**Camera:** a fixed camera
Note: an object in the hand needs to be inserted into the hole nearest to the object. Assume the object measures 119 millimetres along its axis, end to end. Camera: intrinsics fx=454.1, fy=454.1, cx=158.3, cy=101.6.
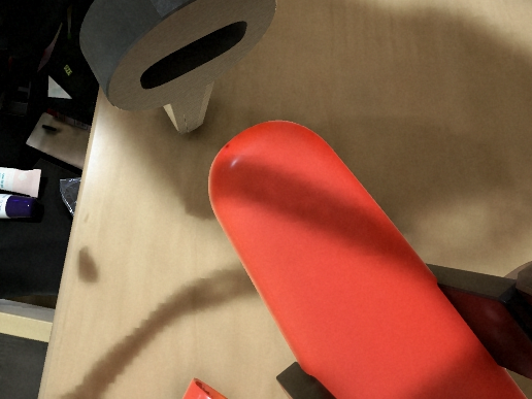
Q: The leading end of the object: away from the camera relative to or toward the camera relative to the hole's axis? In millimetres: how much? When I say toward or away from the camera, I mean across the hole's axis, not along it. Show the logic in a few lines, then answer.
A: Leading end at x=239, y=133, hole at x=194, y=55
Gap along the axis ≈ 26.8 mm
Pushed straight in, it lands at x=191, y=59
Its miss has a component of 1.7 px away from the camera
Scale that way ≈ 1.33 px/mm
Offset = 1.7 / 1.33 = 1.3 mm
Final answer: Away, 1.3 mm
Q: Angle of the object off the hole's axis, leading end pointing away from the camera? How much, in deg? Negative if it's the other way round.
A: -9
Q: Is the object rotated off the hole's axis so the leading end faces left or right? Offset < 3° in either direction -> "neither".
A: neither
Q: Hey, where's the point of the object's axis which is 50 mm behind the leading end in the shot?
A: x=350, y=297
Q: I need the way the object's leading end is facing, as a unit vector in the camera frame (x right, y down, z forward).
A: [-0.52, -0.82, 0.22]
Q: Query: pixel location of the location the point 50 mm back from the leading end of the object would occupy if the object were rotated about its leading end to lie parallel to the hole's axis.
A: x=352, y=306
